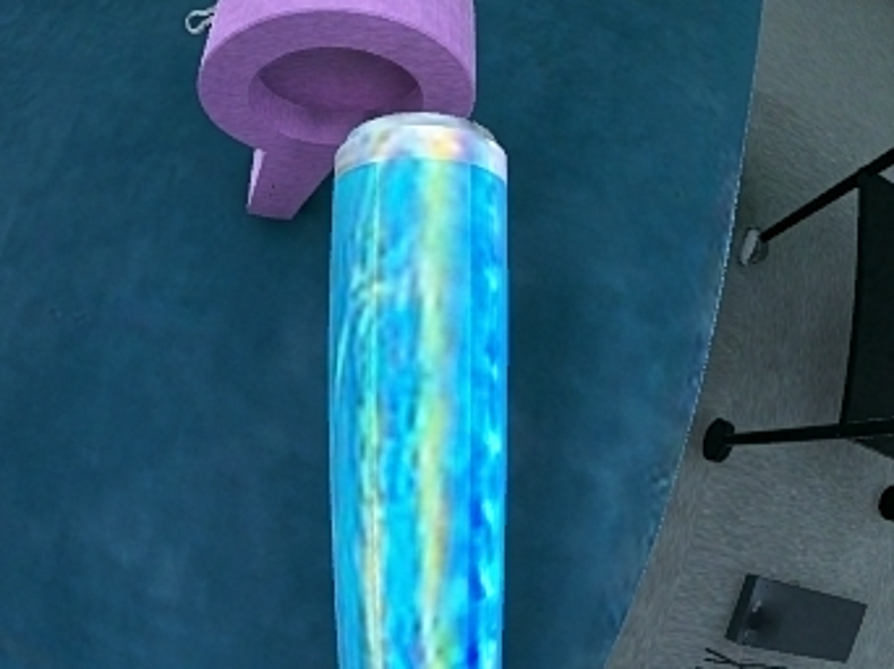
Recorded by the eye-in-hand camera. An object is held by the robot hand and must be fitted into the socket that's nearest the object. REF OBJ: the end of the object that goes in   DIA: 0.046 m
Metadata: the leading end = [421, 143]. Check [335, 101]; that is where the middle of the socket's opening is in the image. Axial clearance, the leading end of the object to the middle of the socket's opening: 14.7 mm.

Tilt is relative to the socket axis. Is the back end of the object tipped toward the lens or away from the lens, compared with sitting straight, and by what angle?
Away from the lens, 6.7°
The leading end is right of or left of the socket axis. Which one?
Right
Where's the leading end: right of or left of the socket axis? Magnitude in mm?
Right, 24.7 mm
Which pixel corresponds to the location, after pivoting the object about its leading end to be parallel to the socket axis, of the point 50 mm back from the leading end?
[417, 319]
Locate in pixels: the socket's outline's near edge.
[332, 46]
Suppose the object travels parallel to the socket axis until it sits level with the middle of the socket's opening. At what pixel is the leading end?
[422, 101]
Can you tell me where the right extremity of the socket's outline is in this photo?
[423, 105]
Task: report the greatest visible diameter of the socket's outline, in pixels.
176 px
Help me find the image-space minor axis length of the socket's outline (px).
97 px
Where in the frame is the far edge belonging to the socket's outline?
[337, 144]
